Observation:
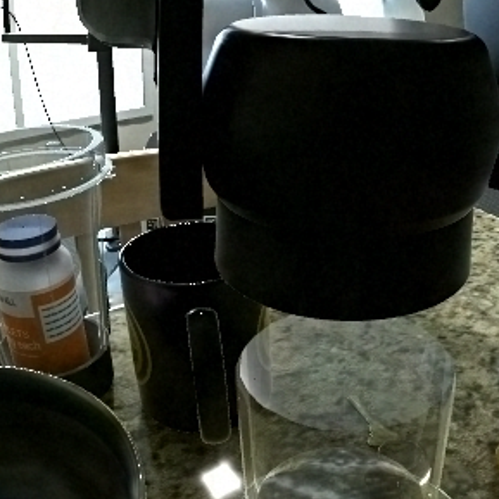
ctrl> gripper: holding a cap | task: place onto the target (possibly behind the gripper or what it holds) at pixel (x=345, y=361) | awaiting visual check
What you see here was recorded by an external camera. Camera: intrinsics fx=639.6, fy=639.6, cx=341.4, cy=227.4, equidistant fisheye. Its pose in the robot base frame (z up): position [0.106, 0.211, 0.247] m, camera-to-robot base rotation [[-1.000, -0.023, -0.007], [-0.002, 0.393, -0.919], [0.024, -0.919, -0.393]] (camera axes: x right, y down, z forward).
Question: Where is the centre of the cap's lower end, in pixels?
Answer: [343, 254]

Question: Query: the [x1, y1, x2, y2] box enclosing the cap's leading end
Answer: [215, 206, 470, 322]

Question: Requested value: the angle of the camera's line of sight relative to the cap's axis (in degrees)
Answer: 63.9 deg

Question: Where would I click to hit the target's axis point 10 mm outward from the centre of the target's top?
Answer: [347, 318]

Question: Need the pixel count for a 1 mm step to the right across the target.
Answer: 5.0

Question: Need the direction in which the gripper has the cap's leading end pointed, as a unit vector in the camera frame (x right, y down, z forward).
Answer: [-0.04, 0.91, 0.40]

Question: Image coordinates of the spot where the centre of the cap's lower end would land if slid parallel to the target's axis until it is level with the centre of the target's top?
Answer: [340, 352]

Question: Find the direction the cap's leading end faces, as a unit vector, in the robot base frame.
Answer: [0.01, -0.01, -1.00]

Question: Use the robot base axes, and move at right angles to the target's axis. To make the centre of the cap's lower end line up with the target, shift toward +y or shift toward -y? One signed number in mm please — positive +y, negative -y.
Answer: +3

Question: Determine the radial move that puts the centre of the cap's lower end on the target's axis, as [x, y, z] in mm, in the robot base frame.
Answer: [-1.1, 2.8, 0.0]

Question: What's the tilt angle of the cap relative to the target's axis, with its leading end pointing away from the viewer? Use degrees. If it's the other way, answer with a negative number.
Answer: +0.5

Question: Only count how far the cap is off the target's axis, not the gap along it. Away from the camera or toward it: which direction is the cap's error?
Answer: Away from the camera.

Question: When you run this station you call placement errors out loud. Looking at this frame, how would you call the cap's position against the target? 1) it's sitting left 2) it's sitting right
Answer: 1

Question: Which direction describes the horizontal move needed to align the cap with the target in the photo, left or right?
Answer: Right

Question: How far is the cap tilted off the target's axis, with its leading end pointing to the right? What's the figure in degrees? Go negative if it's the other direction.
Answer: -0.8

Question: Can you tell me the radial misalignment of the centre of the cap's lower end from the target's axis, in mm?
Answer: 3 mm
